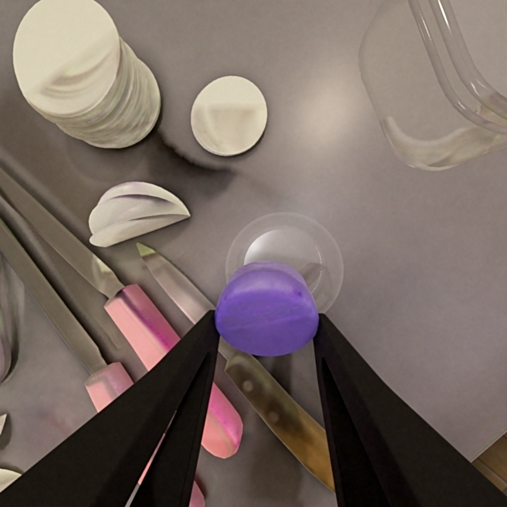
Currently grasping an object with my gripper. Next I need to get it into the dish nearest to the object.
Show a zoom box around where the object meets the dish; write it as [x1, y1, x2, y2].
[160, 150, 410, 400]
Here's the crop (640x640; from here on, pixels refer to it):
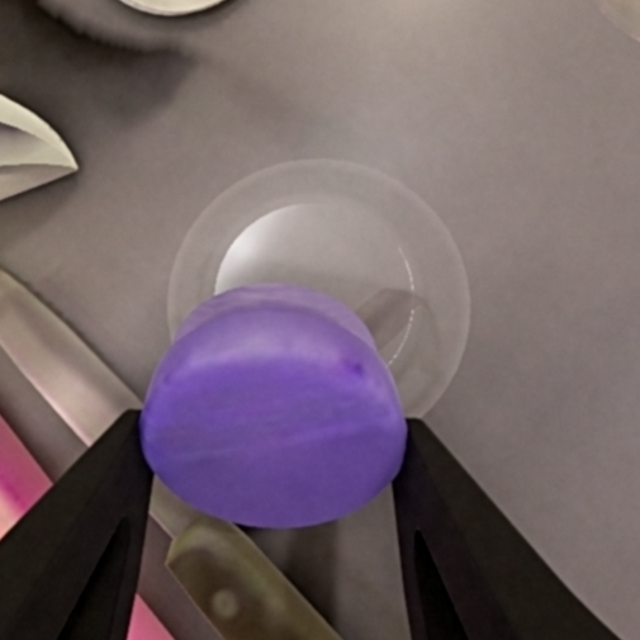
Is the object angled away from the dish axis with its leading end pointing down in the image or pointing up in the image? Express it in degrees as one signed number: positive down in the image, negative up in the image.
-27
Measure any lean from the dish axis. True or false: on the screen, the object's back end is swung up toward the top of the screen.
False
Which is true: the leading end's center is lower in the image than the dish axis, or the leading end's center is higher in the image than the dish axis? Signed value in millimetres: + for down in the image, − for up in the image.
9
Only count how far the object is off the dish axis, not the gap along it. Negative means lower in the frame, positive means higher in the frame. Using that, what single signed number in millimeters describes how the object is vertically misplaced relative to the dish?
-9 mm
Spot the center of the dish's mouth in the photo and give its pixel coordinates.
(314,310)
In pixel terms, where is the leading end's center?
(272,368)
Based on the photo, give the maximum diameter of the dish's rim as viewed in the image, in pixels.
285 px
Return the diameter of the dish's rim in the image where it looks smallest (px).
277 px
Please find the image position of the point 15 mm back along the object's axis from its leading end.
(270,434)
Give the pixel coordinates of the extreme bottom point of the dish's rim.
(313,448)
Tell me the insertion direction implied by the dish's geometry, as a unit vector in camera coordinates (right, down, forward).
[0.09, -0.06, 0.99]
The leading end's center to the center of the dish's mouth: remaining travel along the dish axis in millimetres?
Unclear when looking along the axis: about 8 to 19 mm. A look from the side would help.
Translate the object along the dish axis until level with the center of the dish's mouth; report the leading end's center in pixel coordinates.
(273,354)
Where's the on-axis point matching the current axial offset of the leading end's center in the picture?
(318,319)
